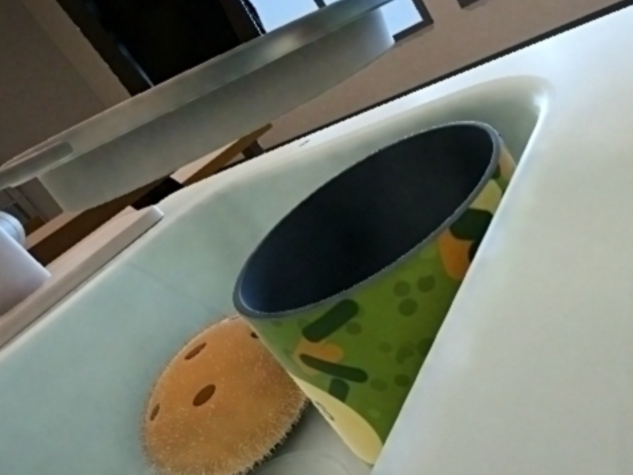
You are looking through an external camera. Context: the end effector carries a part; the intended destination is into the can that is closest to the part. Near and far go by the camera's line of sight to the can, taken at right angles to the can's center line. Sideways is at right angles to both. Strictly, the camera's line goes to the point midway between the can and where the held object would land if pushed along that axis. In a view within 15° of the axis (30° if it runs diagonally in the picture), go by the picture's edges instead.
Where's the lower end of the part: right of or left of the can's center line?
Left

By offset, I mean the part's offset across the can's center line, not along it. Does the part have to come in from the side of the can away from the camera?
No

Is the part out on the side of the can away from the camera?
No

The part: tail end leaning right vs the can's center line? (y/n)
Yes
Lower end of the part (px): [242, 117]
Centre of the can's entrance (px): [362, 203]
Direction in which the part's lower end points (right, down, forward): [0.42, 0.86, 0.28]
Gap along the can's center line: 28.8 mm
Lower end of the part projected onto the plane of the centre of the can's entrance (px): [332, 244]
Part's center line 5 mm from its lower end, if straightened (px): [225, 92]
